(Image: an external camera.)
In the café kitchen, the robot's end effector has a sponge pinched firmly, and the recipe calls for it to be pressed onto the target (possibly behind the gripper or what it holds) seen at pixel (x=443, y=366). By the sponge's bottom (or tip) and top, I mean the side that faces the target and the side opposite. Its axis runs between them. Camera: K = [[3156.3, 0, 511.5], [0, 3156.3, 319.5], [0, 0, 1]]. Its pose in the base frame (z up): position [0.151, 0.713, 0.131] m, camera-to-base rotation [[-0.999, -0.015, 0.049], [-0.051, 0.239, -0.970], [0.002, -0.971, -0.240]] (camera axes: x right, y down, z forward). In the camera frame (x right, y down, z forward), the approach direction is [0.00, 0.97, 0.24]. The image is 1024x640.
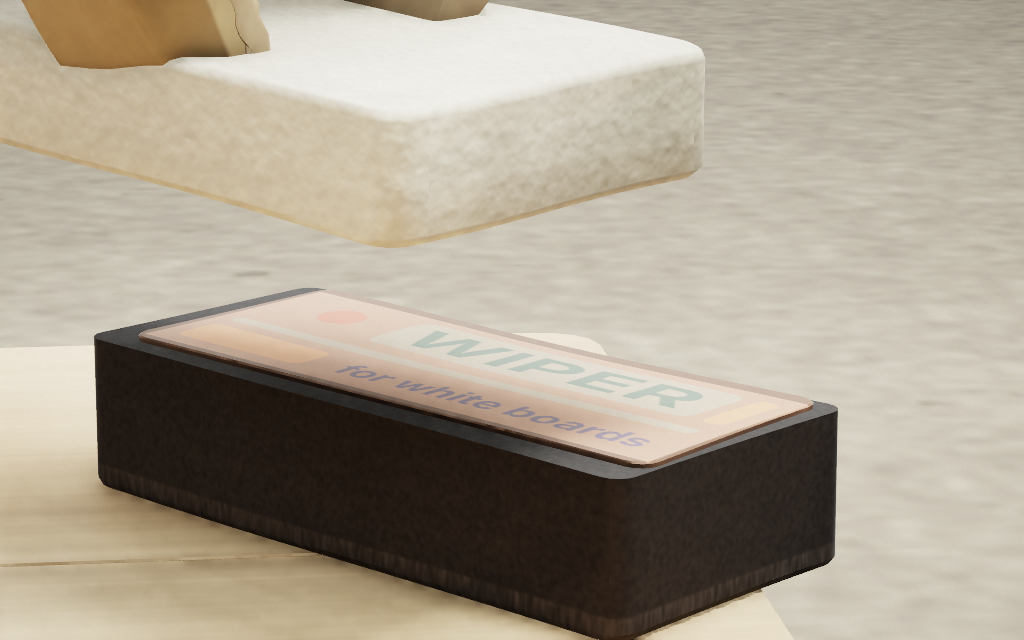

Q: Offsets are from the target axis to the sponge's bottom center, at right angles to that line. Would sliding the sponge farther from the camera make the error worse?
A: No
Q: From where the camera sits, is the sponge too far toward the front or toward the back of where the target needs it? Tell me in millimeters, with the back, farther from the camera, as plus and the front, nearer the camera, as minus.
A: -24.3 mm
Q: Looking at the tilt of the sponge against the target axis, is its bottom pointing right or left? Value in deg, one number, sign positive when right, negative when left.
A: -1
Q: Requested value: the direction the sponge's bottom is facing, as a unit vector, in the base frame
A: [0.03, -0.05, -1.00]
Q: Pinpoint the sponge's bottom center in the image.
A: (294, 143)
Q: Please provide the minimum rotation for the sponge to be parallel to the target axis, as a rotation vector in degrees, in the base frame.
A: [3, 2, 0]
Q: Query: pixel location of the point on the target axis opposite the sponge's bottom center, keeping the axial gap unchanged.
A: (442, 116)
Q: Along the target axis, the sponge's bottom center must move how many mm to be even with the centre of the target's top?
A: 44.0 mm
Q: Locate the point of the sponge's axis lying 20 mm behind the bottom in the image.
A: (295, 22)
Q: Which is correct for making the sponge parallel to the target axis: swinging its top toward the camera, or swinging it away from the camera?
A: Away
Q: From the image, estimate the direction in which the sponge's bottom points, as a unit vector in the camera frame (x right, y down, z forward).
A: [-0.03, 0.96, 0.29]
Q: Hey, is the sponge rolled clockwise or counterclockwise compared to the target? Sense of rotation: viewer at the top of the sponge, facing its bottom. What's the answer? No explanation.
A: Counterclockwise
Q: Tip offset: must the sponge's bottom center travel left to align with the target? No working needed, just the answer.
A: No
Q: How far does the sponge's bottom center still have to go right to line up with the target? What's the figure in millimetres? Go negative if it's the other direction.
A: 24.7
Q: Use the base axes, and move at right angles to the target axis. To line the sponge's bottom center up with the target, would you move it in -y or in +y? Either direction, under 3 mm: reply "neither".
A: -y
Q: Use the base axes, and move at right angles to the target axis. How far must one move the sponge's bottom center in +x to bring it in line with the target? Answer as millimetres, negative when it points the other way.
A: -22.3
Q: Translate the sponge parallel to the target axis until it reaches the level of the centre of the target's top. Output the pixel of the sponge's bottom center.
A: (297, 404)
